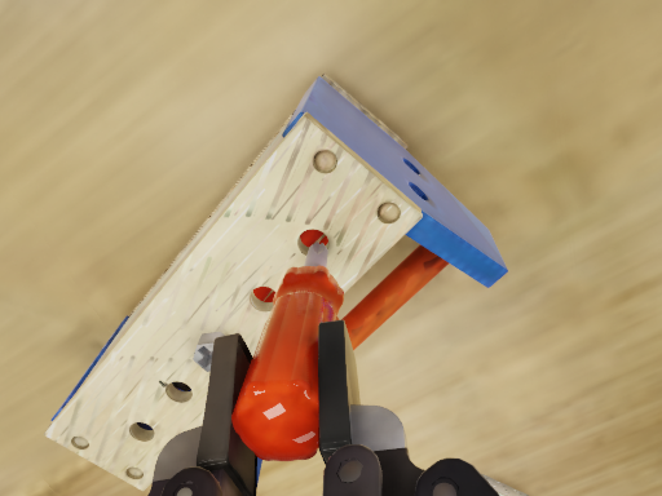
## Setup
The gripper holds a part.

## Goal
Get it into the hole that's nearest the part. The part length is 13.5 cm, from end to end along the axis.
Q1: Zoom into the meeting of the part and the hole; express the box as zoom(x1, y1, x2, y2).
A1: zoom(250, 200, 380, 330)
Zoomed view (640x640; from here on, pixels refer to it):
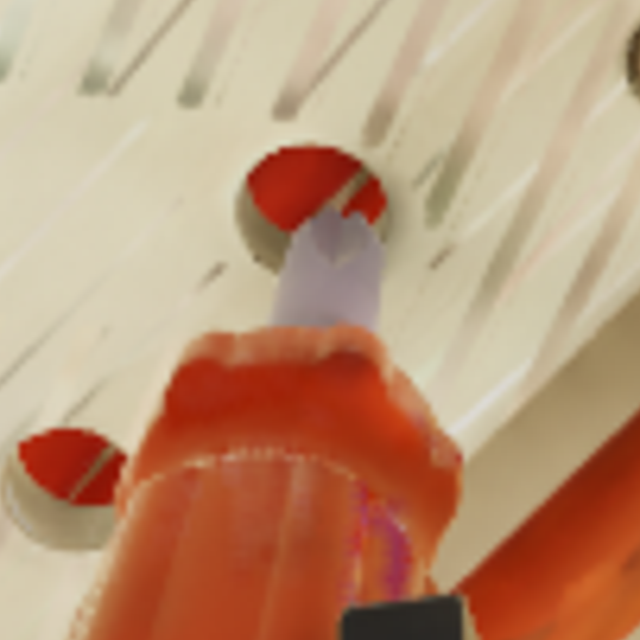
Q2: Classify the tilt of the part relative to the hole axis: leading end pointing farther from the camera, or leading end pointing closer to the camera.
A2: Farther
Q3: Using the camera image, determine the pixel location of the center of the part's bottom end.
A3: (342, 229)
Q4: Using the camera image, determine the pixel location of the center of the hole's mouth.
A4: (311, 214)
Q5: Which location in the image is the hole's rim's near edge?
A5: (324, 145)
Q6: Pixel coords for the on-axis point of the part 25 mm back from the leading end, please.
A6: (323, 323)
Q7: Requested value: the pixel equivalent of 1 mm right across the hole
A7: 10.4
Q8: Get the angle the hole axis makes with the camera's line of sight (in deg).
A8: 26
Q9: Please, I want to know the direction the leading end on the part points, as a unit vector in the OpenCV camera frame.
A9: [0.04, -0.32, 0.94]
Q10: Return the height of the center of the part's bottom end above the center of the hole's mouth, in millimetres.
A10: 2
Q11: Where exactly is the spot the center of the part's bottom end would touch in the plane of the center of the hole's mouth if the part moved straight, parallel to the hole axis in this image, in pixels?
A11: (343, 219)
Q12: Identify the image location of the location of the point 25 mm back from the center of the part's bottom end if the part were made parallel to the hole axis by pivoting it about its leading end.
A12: (320, 356)
